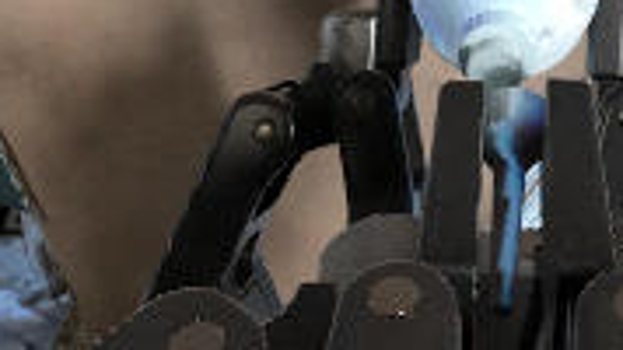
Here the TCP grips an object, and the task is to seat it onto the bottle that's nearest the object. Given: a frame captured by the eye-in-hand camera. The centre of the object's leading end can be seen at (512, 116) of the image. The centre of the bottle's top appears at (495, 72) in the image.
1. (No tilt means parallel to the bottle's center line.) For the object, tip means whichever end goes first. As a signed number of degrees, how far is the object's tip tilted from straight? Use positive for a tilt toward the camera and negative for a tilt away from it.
+11°
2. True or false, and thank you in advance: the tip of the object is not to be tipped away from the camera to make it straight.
False
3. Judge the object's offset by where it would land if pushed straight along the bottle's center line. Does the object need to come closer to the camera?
Yes.
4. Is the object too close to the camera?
No.
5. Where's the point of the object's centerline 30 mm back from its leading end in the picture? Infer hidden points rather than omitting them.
(500, 298)
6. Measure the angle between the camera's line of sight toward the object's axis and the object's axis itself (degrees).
48 degrees
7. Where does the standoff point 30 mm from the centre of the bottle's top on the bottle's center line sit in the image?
(479, 203)
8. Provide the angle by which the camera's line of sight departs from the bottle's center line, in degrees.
34 degrees
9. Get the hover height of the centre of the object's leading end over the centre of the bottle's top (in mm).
6.9 mm
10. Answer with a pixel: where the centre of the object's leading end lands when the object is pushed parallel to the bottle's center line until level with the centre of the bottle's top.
(514, 90)
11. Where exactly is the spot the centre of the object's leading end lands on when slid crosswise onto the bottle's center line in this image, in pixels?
(492, 97)
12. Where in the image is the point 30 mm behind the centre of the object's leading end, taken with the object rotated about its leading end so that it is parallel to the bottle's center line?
(501, 266)
